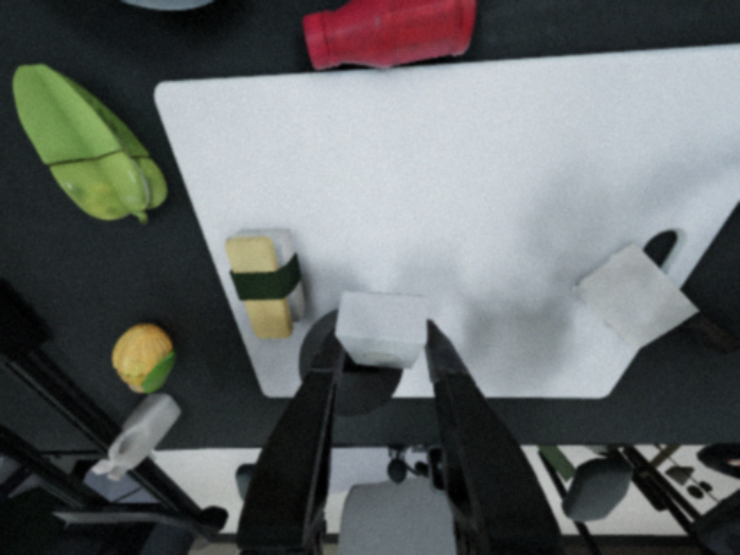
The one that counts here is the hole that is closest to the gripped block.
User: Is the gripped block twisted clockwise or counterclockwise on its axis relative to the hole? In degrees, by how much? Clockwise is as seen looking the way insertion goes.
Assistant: Clockwise, 6°
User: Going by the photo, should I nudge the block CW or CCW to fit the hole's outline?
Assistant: Nudge it 6° CCW.
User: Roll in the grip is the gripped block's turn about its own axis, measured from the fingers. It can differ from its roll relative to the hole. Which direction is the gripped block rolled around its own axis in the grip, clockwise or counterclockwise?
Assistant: Clockwise
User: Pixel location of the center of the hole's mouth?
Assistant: (350, 355)
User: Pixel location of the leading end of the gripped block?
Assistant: (384, 350)
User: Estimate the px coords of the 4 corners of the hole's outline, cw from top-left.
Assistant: (325, 339), (378, 339), (378, 372), (321, 372)
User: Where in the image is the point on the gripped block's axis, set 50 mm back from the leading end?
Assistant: (382, 328)
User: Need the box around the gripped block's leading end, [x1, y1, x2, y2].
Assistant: [354, 333, 412, 369]
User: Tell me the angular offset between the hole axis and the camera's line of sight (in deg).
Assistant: 14°
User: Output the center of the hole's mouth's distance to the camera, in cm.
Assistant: 17.5 cm
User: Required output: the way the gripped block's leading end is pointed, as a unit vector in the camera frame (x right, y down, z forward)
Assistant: [0.07, 0.48, 0.88]
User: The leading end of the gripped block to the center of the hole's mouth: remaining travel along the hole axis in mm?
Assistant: Hard to tell when looking along the axis: probably 0 to 14 mm. A side view would settle it.
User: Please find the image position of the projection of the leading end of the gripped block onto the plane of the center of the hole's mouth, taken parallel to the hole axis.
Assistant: (384, 353)
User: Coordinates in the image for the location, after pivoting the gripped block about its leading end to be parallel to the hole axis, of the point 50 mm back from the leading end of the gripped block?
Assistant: (382, 327)
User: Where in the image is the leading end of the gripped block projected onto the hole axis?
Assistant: (349, 353)
